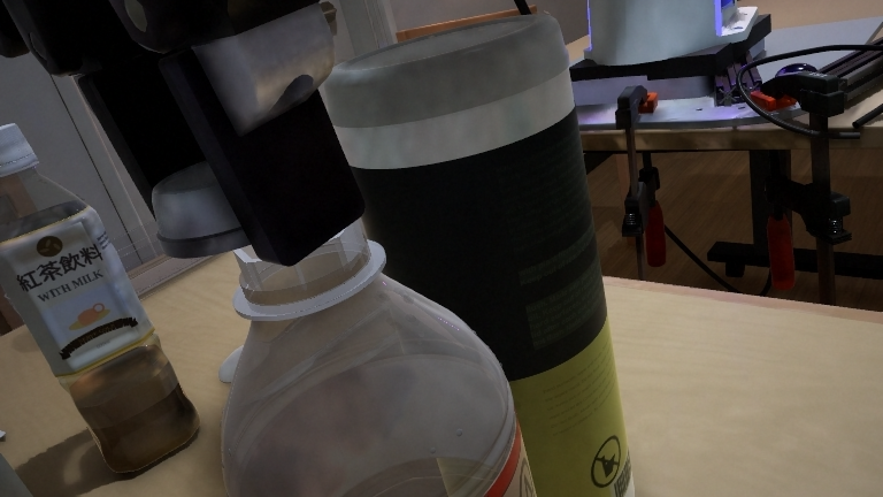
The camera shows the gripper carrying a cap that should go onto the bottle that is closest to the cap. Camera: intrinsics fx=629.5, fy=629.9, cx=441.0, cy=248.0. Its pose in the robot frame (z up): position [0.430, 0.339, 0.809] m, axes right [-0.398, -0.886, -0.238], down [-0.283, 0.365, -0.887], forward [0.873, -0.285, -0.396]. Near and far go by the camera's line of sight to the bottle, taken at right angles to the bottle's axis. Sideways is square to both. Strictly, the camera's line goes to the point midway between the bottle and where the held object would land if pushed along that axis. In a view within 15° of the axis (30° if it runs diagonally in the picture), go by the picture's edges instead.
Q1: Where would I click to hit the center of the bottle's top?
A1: (295,232)
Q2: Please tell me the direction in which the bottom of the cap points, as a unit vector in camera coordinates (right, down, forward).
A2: [0.22, 0.89, 0.39]
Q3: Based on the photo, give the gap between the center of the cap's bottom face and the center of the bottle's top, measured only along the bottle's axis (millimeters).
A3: 3.9 mm
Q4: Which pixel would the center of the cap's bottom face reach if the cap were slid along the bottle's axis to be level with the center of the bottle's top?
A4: (248,241)
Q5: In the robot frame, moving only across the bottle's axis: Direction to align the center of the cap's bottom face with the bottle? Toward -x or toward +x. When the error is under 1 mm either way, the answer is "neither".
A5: -x
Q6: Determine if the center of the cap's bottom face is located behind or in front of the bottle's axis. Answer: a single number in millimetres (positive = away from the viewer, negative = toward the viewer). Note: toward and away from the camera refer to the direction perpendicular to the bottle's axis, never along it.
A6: 4.3
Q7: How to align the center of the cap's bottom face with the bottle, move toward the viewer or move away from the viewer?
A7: Toward
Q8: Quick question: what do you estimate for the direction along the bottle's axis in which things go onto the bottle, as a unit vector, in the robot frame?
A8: [0.00, 0.00, -1.00]
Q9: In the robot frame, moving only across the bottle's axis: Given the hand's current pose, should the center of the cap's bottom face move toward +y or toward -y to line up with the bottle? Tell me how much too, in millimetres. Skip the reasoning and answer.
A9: -y, 8.7 mm
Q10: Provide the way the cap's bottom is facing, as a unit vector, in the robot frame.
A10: [0.00, 0.02, -1.00]
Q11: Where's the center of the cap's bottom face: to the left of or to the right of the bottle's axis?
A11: Left
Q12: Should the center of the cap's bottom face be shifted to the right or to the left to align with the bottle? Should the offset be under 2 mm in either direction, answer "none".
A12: Right
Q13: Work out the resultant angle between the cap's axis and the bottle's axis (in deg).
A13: 1.0°
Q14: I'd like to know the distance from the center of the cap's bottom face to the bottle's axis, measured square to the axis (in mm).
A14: 9.9 mm
